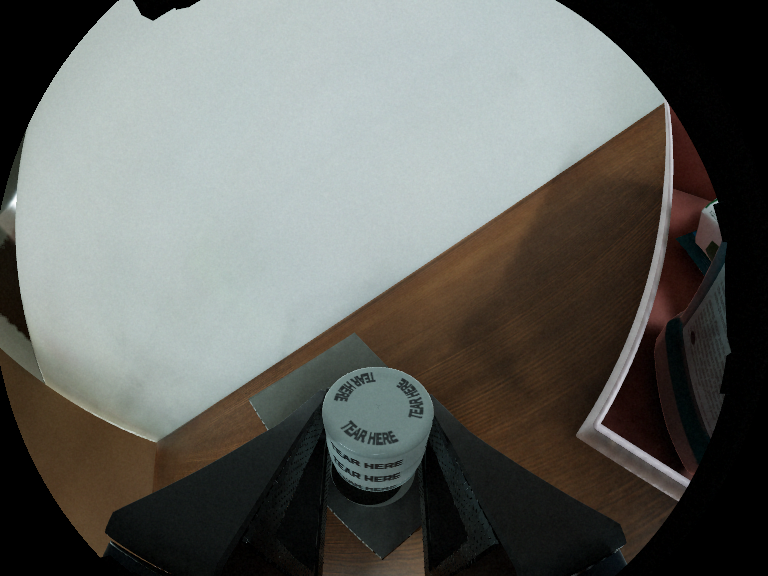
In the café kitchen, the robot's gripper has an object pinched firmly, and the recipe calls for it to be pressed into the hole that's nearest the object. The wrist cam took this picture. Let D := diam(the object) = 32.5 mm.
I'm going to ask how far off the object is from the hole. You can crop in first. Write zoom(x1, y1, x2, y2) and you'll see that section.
zoom(250, 376, 450, 576)
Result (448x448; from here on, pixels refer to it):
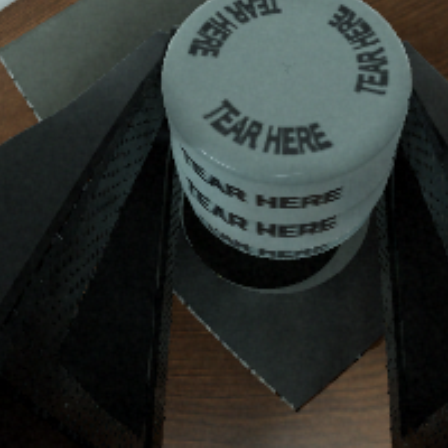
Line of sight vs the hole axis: 8.5°
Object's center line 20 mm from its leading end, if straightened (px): [300, 150]
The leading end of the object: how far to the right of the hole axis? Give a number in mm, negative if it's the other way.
-0.2
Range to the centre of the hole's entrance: 11.4 cm
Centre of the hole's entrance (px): [276, 203]
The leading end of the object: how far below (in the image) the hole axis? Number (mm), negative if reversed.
-4.4
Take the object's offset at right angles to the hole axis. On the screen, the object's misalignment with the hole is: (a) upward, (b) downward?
(a) upward
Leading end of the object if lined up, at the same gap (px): [283, 197]
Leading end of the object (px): [282, 172]
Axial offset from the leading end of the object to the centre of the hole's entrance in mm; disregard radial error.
Unclear from nearly end-on: probably 6 to 19 mm. A look from the side would settle it.
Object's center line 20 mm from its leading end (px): [285, 115]
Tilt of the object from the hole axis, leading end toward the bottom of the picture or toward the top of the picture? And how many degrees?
Down, 15.3°
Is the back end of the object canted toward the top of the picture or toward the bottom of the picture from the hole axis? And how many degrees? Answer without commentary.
Up, 15.3°
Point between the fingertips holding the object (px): [284, 61]
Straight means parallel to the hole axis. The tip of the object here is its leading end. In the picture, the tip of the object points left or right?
right
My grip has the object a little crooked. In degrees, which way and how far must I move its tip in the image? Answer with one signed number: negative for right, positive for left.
5.8°
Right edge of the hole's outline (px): [370, 203]
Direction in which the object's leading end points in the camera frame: [-0.04, 0.86, 0.51]
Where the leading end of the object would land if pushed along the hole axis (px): [275, 180]
